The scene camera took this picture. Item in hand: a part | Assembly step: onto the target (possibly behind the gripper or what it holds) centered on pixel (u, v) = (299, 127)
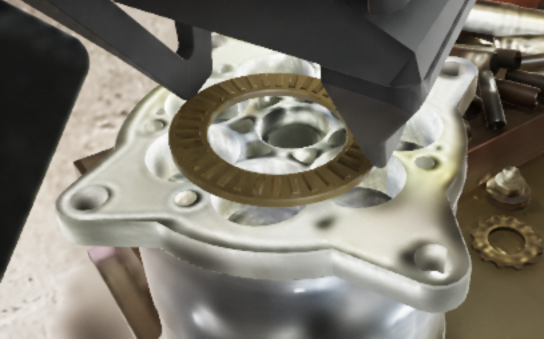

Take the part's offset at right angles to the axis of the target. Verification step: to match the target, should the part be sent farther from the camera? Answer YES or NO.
YES
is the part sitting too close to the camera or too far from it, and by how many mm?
too close to the camera, 19.5 mm
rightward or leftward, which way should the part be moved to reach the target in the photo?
rightward
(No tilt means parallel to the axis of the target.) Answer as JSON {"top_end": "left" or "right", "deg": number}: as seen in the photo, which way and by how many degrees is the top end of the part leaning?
{"top_end": "right", "deg": 4}
